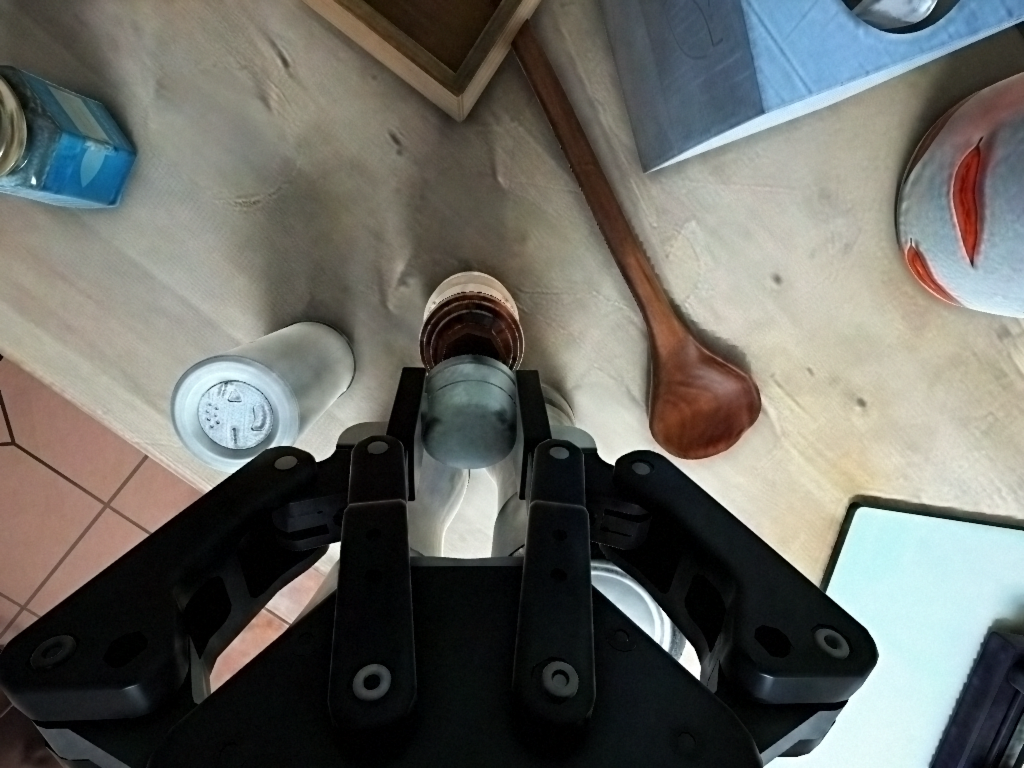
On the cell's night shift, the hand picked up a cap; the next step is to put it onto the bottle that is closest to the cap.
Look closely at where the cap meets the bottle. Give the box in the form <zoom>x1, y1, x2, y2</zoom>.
<zoom>400, 320, 560, 480</zoom>
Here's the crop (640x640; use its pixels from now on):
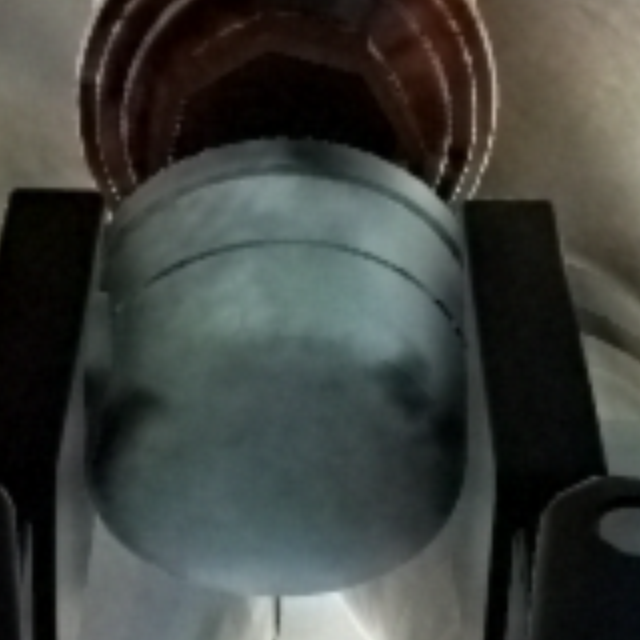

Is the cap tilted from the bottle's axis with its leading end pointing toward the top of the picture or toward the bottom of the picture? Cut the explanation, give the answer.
Up

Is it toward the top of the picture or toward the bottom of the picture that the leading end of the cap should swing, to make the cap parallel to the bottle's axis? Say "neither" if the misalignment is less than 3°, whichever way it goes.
Down

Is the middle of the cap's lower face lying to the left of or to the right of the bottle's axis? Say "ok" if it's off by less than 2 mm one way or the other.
ok

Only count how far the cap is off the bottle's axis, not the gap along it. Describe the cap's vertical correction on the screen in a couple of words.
Move it up

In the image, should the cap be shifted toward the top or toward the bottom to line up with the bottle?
Toward the top
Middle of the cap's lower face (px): (283, 283)
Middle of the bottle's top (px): (286, 173)
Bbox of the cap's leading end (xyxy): [92, 133, 475, 416]
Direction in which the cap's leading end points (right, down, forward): [-0.04, -0.67, 0.74]
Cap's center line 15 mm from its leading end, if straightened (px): (282, 336)
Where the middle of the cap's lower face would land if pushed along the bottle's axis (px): (284, 223)
